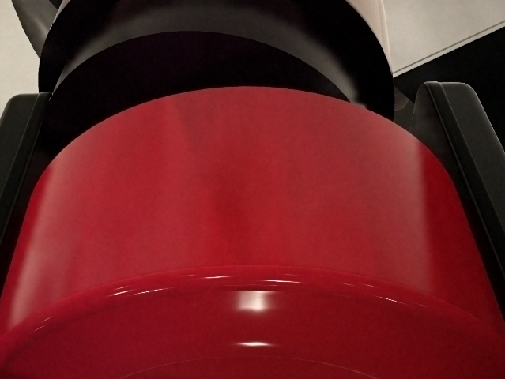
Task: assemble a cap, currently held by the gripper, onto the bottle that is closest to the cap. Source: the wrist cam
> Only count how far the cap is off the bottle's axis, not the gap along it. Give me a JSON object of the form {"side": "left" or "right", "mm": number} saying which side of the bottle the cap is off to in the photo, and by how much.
{"side": "right", "mm": 5.7}

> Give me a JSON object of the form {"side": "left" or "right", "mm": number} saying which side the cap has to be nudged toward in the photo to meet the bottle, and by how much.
{"side": "left", "mm": 5.7}

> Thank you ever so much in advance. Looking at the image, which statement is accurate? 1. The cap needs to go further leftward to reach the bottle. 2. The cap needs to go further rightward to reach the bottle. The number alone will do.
1

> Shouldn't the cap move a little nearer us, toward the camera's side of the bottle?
Yes

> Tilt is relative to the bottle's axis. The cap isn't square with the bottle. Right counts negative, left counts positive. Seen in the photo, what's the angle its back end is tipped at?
-5°

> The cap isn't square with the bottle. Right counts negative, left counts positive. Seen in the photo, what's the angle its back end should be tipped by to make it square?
5°

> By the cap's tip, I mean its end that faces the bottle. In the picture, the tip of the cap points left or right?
left
